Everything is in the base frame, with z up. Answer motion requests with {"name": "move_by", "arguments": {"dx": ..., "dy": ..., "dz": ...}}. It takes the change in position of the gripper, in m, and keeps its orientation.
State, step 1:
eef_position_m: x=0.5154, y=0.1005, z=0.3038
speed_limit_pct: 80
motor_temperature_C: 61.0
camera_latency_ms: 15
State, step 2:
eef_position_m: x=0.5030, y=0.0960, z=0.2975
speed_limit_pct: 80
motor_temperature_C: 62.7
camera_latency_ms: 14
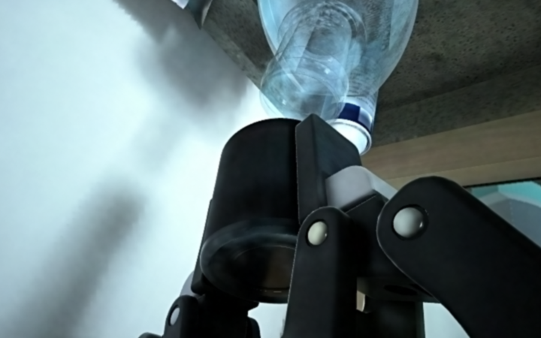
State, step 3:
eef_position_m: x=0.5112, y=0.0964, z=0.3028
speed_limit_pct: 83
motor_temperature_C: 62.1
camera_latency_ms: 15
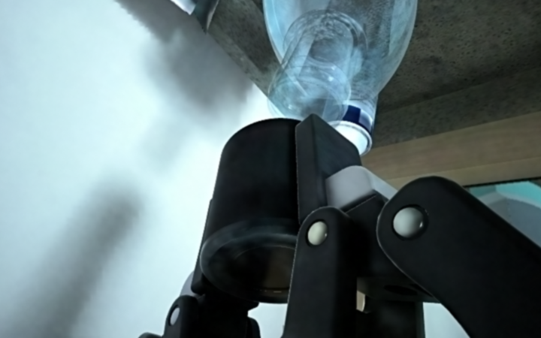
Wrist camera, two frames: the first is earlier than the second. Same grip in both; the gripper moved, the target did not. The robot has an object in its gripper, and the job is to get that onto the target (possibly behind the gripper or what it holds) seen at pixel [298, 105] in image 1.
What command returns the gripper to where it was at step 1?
{"name": "move_by", "arguments": {"dx": 0.0042, "dy": 0.0041, "dz": 0.0010}}
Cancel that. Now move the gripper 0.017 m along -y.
{"name": "move_by", "arguments": {"dx": 0.0000, "dy": -0.0170, "dz": 0.0000}}
